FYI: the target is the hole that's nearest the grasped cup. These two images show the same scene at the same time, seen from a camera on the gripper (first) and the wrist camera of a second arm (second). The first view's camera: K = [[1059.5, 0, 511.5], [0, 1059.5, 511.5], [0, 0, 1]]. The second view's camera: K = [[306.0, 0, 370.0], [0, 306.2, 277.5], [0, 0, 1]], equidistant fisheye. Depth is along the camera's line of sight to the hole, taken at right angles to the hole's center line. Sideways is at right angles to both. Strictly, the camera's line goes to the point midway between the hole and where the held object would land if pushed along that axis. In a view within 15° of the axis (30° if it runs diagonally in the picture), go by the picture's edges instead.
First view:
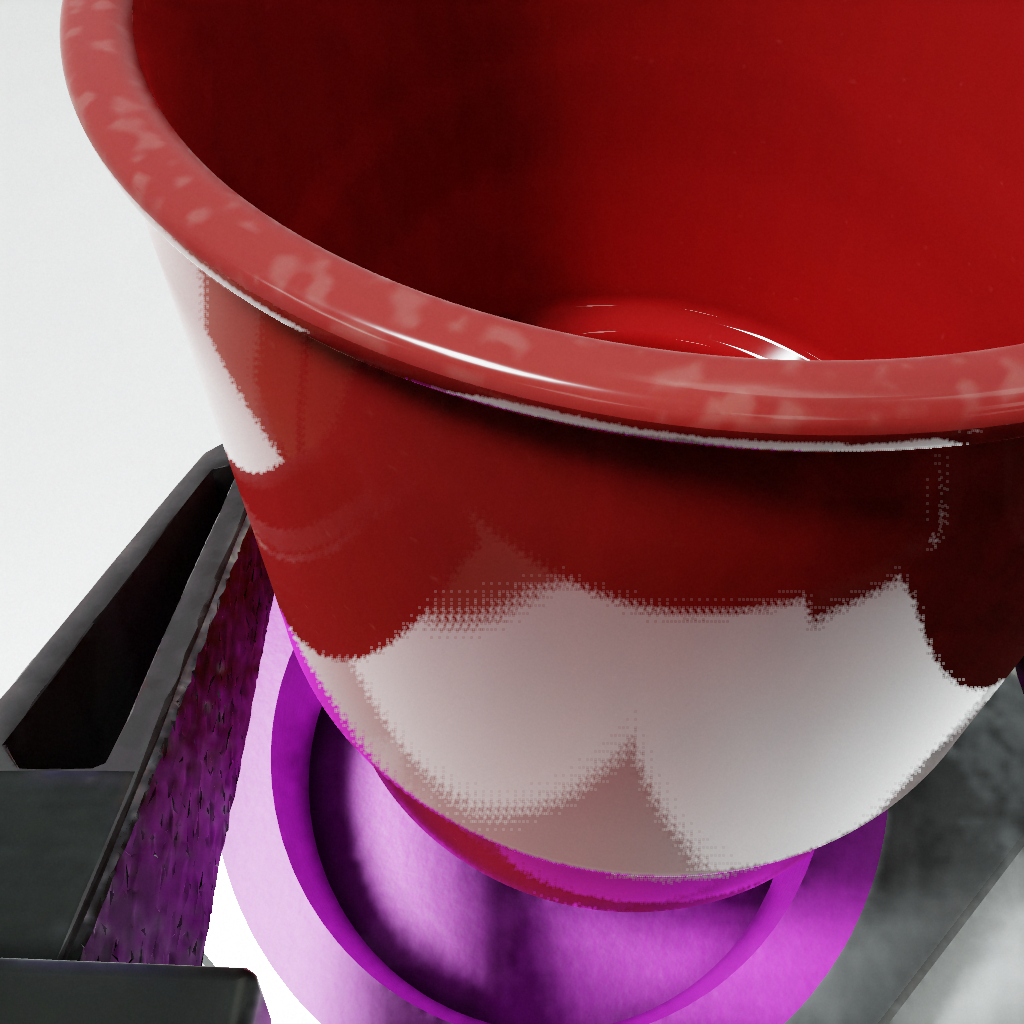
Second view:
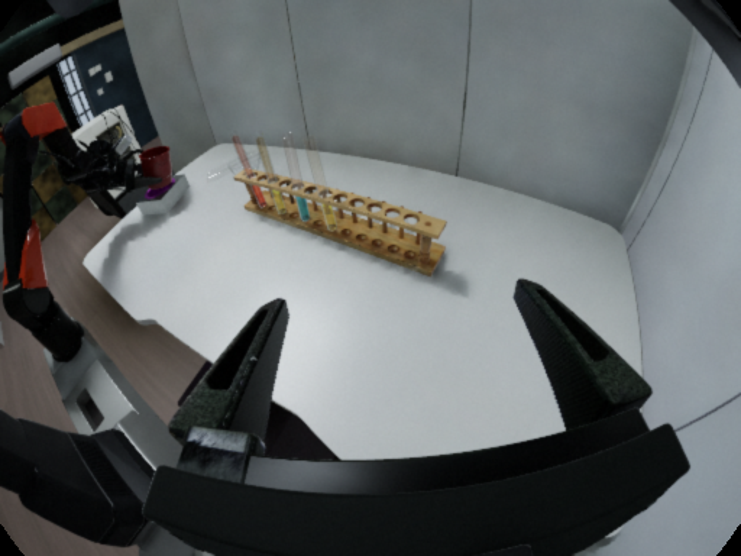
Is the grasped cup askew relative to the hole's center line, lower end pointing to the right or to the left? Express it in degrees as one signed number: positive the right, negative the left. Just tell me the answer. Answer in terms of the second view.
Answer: -13
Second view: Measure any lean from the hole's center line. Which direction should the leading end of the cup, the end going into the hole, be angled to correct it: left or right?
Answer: right
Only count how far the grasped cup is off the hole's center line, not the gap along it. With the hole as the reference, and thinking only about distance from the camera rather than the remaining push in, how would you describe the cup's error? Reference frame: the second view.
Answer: Closer to the camera than the target
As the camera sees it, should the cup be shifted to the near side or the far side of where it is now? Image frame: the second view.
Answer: the far side
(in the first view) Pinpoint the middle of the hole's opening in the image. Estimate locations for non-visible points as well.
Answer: (546, 732)
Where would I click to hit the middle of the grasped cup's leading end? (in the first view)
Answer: (614, 643)
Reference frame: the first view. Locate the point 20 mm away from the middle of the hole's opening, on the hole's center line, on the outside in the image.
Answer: (545, 698)
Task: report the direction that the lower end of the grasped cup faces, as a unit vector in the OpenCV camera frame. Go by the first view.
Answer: [0.00, 0.60, 0.80]
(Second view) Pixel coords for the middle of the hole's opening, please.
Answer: (159, 188)
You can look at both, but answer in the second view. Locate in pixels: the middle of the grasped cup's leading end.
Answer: (160, 183)
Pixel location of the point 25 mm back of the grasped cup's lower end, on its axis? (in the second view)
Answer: (158, 174)
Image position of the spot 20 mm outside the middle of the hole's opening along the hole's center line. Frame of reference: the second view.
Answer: (156, 181)
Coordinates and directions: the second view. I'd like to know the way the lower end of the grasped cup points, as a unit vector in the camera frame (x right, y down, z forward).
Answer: [-0.16, 0.72, 0.68]
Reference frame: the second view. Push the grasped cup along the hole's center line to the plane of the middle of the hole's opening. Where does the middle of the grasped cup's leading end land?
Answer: (162, 187)
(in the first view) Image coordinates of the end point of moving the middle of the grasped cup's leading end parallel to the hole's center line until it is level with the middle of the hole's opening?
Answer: (608, 673)
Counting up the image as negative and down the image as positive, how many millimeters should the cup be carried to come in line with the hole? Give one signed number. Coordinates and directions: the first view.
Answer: +8.3 mm
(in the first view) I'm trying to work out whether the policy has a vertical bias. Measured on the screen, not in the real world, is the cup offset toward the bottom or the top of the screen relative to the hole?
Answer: Top
